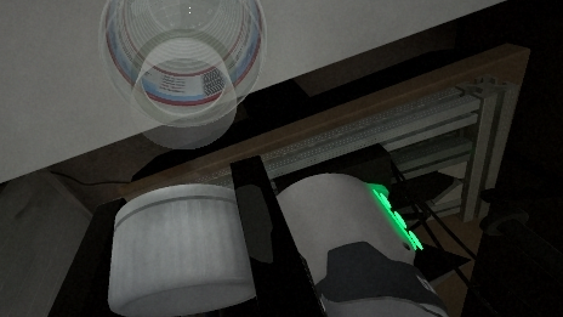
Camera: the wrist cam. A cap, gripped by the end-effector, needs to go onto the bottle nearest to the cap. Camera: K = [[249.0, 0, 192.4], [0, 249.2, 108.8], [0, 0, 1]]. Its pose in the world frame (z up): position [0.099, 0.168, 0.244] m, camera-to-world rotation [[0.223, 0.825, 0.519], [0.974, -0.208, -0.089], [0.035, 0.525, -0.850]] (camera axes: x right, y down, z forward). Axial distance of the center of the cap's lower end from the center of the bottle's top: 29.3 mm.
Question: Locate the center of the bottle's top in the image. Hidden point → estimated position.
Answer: [184, 83]
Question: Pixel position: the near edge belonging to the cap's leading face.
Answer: [185, 184]
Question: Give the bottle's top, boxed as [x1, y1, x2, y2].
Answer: [129, 28, 237, 127]
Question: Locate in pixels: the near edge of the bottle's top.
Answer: [183, 28]
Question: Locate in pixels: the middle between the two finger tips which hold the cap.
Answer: [194, 213]
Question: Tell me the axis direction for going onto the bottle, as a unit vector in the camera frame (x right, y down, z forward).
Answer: [-0.03, -0.52, 0.85]
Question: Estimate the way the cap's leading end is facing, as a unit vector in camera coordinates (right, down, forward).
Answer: [-0.12, -0.68, 0.73]
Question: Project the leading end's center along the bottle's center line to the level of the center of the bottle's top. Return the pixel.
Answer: [183, 135]
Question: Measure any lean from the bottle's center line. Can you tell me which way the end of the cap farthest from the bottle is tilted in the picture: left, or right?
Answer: Right
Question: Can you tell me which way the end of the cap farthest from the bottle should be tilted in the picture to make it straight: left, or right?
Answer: Left
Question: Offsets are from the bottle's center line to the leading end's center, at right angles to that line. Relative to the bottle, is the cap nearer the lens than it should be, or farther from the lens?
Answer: Farther
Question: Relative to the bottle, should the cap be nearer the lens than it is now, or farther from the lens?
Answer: Nearer
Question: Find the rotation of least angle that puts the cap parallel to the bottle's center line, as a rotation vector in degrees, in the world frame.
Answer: [2, -12, 0]
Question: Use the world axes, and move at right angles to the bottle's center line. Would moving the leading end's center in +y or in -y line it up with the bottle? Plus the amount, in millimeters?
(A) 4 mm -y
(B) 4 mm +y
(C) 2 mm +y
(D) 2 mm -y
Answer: B
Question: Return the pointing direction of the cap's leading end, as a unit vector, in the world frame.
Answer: [-0.21, -0.04, -0.98]
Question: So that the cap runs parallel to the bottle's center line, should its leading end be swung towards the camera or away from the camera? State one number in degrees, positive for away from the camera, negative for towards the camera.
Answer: 11
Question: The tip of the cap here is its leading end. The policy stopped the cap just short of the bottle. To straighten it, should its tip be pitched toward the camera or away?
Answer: Its tip should be pitched away from the camera.
